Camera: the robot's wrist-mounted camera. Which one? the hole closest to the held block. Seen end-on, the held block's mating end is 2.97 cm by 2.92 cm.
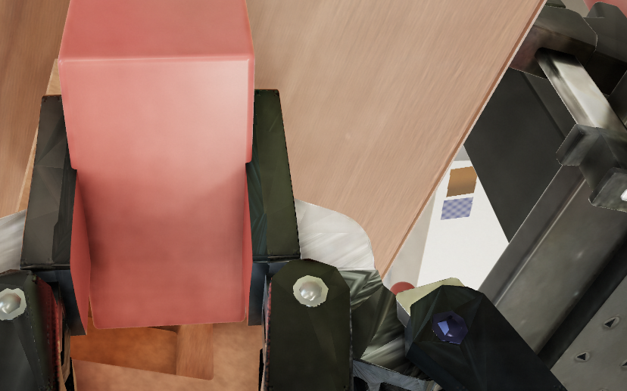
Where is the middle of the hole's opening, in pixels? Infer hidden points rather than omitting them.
(135, 299)

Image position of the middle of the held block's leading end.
(170, 272)

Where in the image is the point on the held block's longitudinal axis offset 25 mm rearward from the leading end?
(165, 178)

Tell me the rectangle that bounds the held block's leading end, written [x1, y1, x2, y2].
[93, 221, 246, 332]

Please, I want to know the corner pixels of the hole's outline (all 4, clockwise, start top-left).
(64, 226), (211, 256), (214, 381), (41, 354)

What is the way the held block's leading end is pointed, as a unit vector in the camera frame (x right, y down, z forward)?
[-0.03, 0.80, 0.60]

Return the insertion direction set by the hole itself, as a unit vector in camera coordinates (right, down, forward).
[-0.33, 0.75, 0.57]

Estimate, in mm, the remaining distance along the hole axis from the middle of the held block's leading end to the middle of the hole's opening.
7.5 mm

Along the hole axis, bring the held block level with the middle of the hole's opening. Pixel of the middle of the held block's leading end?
(160, 296)

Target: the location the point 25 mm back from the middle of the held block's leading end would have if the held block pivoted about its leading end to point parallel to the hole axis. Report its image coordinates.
(206, 184)

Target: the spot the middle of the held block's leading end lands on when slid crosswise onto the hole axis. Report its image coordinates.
(144, 275)

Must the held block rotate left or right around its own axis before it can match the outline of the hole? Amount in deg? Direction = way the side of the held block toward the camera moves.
1 degree left

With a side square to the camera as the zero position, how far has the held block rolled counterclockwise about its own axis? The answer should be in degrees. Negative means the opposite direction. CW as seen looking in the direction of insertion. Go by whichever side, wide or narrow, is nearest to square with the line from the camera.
-2

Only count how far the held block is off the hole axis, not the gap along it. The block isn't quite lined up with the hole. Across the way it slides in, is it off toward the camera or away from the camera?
away

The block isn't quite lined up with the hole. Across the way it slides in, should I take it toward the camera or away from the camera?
toward

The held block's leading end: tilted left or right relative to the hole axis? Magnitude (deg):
17 degrees right

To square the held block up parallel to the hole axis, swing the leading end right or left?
Left

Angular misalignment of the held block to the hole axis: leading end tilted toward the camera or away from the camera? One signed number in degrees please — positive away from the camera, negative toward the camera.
4

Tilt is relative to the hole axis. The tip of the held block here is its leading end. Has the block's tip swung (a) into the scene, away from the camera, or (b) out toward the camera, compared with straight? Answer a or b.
a

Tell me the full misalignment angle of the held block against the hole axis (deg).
18
